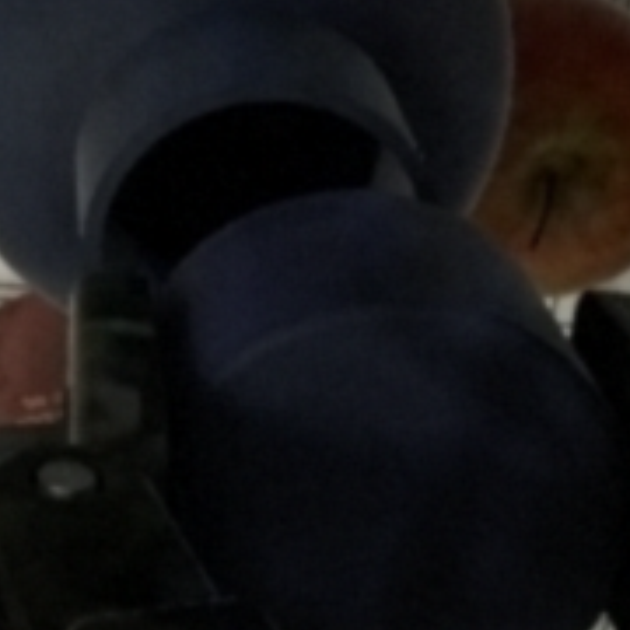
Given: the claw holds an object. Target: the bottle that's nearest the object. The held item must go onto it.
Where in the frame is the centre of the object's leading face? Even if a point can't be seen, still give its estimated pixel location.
(339, 389)
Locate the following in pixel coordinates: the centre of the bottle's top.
(261, 249)
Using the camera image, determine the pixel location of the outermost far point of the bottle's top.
(302, 397)
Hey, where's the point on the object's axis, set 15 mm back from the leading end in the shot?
(363, 463)
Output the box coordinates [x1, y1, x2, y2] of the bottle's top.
[82, 82, 442, 402]
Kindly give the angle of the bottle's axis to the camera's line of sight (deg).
28.4°
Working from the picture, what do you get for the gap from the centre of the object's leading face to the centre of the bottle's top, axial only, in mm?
11 mm
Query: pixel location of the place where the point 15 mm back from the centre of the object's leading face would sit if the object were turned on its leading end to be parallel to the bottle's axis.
(365, 477)
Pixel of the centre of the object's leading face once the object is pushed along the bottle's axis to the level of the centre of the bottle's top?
(323, 333)
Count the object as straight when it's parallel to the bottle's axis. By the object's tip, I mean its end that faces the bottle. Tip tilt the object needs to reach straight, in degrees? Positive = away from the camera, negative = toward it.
-5.7°
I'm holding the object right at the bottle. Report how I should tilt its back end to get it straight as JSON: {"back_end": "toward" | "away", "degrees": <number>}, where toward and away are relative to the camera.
{"back_end": "away", "degrees": 5.7}
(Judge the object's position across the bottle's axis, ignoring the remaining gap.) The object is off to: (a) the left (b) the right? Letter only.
b
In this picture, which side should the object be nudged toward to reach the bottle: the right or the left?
It should be nudged toward the left.
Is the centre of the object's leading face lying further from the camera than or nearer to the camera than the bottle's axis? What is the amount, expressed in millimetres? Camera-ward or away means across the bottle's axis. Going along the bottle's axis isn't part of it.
further, 11 mm
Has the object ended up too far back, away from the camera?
Yes
